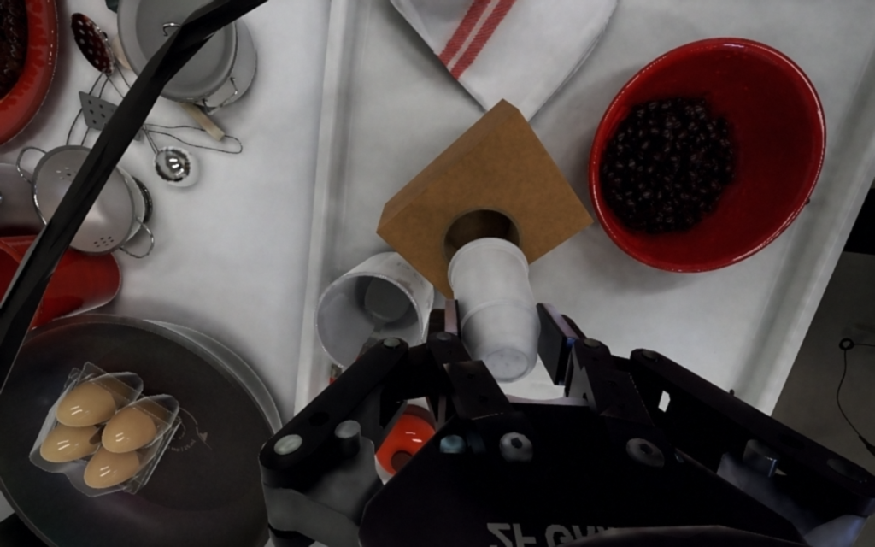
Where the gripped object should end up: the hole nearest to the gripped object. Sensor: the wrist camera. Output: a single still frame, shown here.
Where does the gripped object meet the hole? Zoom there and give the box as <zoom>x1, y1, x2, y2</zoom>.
<zoom>340, 200, 620, 480</zoom>
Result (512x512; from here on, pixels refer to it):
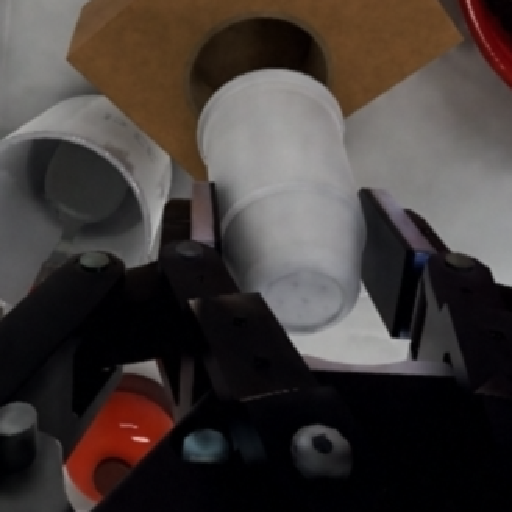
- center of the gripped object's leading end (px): (269, 132)
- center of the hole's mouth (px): (258, 81)
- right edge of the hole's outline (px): (326, 64)
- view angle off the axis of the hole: 29 degrees
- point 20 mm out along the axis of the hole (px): (265, 110)
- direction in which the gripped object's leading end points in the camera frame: [0.02, -0.54, 0.84]
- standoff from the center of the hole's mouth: 28 mm
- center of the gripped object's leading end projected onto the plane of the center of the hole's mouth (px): (259, 89)
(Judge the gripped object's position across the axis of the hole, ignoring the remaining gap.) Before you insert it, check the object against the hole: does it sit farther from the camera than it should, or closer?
Farther
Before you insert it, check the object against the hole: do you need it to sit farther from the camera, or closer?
Closer
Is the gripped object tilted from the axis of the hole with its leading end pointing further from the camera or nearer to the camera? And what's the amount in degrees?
further, 1 degree
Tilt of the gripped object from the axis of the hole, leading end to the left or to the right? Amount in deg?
right, 1 degree
